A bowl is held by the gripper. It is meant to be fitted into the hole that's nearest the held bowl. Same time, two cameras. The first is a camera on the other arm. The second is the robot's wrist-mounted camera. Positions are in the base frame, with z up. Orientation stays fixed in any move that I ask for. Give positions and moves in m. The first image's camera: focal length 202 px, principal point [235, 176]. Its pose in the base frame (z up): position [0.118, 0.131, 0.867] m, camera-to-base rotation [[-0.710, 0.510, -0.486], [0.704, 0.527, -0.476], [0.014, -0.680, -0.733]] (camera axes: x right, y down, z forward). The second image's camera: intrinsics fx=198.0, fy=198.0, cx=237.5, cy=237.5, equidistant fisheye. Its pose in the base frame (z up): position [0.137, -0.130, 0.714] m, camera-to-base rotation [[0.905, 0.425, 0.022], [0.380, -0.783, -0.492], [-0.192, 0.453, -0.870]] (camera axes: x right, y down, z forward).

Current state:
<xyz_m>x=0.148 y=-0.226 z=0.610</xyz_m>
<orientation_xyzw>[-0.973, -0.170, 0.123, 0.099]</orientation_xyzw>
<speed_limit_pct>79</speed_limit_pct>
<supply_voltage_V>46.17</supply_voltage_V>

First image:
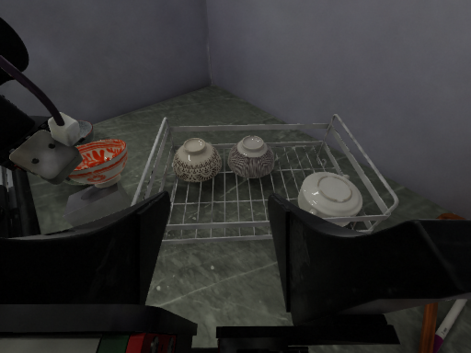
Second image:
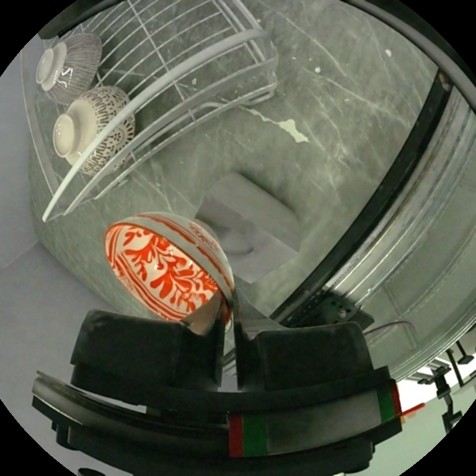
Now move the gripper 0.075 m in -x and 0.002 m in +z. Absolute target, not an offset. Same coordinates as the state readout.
x=0.073 y=-0.226 z=0.612
